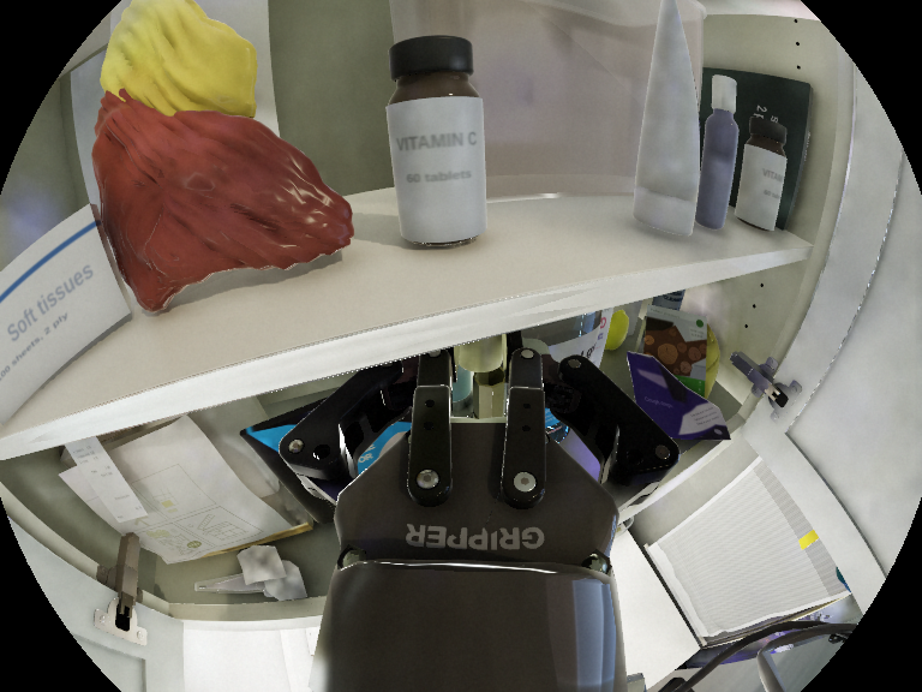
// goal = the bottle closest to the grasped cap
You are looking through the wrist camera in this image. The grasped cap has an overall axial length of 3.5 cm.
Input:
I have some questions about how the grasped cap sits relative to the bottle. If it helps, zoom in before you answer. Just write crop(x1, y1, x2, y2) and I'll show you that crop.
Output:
crop(410, 300, 540, 430)
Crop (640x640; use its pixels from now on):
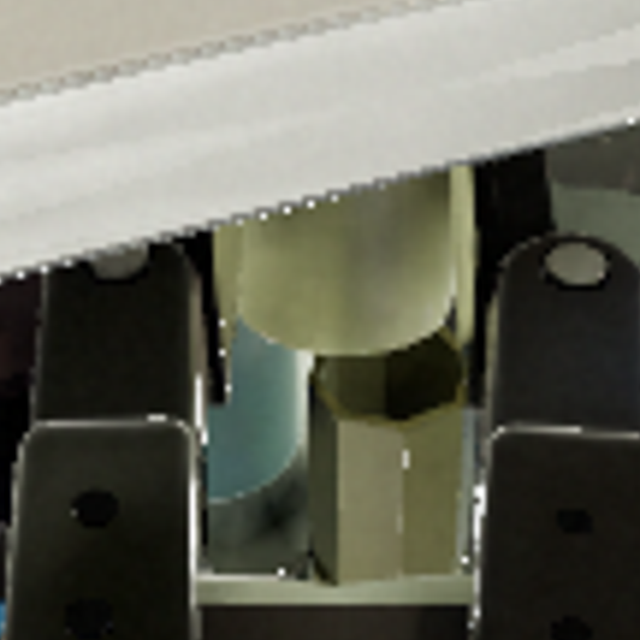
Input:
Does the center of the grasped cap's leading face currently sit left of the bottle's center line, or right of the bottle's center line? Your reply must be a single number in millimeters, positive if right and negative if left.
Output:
-5.7
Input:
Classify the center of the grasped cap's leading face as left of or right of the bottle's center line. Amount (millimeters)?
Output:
Left, 5.7 mm
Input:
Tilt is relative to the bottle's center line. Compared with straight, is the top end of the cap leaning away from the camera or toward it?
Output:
Away
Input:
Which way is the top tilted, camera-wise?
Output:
Away from the camera.
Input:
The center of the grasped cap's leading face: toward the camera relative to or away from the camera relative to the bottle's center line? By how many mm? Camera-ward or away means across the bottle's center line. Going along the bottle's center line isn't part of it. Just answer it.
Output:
Toward, 1.9 mm
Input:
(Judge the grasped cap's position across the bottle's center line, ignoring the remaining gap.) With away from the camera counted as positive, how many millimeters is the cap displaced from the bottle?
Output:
-1.9 mm
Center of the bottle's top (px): (392, 370)
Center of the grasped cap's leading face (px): (343, 306)
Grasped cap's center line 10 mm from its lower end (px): (345, 226)
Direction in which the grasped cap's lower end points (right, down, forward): [0.01, 0.90, 0.43]
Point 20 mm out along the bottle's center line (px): (394, 237)
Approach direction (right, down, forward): [0.05, 0.80, 0.60]
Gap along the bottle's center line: 11.7 mm
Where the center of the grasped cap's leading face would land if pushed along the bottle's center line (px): (344, 381)
